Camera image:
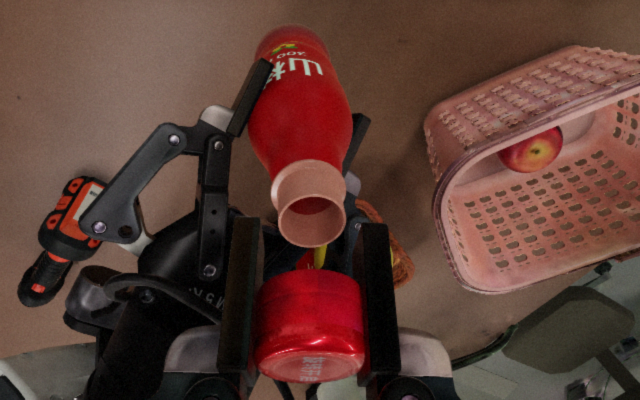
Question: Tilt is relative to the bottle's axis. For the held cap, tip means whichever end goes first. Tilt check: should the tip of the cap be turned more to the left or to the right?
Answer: left

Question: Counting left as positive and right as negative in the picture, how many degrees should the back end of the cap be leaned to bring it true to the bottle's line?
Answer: -4°

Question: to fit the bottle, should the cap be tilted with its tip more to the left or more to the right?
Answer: left

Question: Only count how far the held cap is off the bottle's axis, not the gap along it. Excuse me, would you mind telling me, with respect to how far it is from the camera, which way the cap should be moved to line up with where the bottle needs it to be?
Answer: Farther from the camera

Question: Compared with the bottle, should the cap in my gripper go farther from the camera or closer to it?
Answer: It should go farther from the camera.

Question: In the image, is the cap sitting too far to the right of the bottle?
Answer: No

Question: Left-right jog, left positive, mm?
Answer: -3 mm

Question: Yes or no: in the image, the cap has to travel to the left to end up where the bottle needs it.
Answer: No

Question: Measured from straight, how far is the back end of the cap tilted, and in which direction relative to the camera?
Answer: 14°, away from the camera

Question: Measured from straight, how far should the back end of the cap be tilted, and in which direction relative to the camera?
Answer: 14°, toward the camera
